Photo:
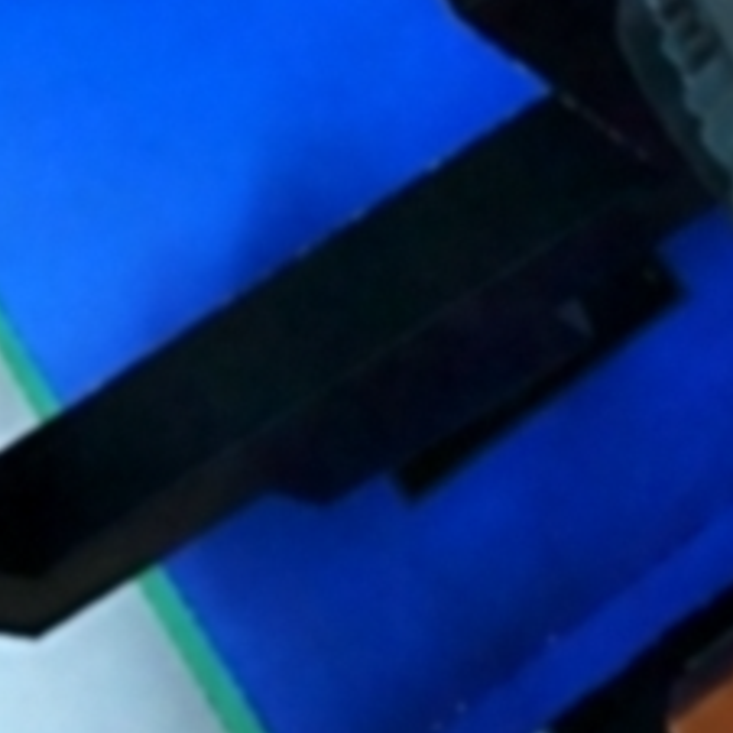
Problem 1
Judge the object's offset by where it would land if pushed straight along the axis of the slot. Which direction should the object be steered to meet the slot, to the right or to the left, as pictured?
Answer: It should be steered to the right.
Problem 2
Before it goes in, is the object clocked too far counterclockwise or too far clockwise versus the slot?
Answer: clockwise
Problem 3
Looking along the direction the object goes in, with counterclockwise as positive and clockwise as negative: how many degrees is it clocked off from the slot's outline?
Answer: -7°
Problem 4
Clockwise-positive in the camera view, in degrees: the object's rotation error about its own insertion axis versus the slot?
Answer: 7°
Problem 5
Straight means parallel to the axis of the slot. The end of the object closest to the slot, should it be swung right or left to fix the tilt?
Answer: It should be swung left.
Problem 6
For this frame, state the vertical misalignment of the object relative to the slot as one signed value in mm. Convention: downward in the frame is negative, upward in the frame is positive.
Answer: -3.3 mm
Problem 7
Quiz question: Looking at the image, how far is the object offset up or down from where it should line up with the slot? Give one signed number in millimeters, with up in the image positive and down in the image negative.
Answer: -3.3 mm
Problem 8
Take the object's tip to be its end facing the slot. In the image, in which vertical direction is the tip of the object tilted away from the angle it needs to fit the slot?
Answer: Down
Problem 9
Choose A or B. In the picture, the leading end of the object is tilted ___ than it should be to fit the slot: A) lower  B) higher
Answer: A
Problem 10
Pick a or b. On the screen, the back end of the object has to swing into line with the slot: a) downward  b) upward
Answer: a
